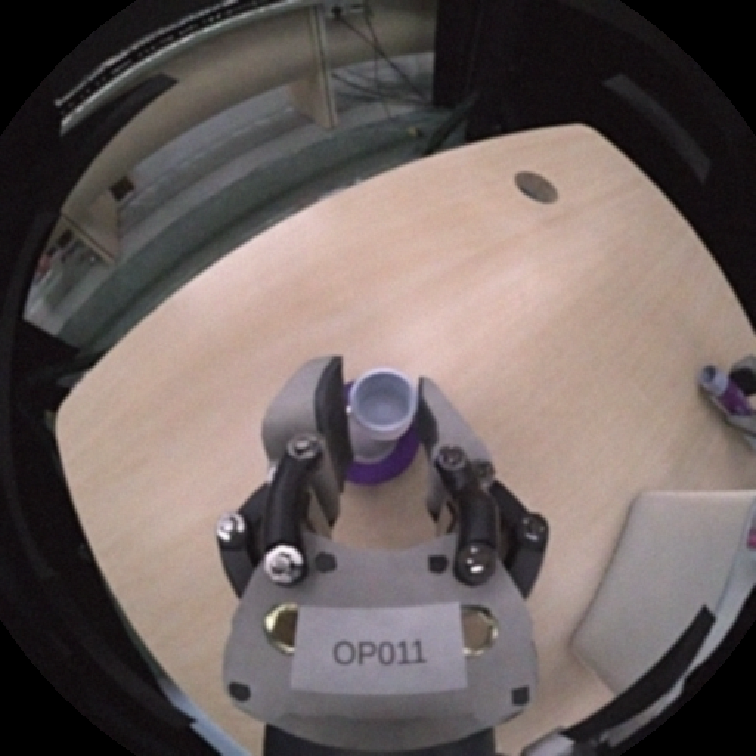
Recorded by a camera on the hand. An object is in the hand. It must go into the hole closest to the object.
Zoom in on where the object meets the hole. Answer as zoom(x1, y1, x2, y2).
zoom(310, 330, 480, 500)
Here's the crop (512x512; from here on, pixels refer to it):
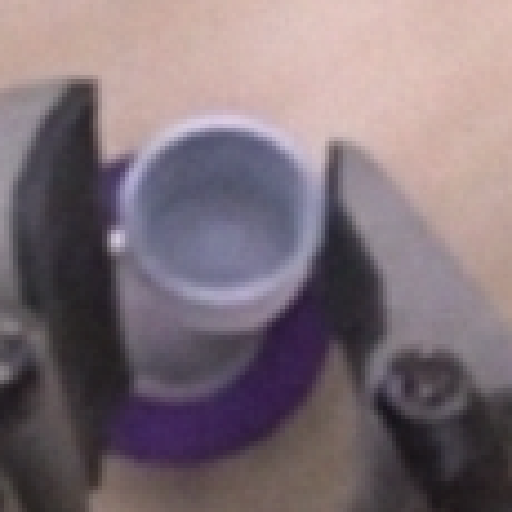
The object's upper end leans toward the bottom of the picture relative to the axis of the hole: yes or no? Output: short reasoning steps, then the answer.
Bottom at [224, 262]
20 mm back along its center line: [222, 213]
If it were straight, that would be at [223, 247]
The difference has a component of 34.9 px toward the top of the picture
At about 6.89 px/mm, that's 34.9 / 6.89 = 5.1 mm
Its upper end leans asin(5.1 / 20) = 15° that way, so its bottom points toward the bottom of the picture
Answer: no
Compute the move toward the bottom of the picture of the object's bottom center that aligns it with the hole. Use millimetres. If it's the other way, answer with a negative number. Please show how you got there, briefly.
Bottom at [224, 262], hole at [172, 305]
Gap along the axis ≈ 13.6 mm
Pushed straight in, it lands at [224, 270]
Its miss has a component of 35.3 px toward the top of the picture
Scale that way ≈ 5.57 px/mm
Offset = 35.3 / 5.57 = 6.3 mm
Answer: 6.3
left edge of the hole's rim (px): [92, 305]
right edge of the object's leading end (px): [300, 261]
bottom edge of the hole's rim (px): [172, 385]
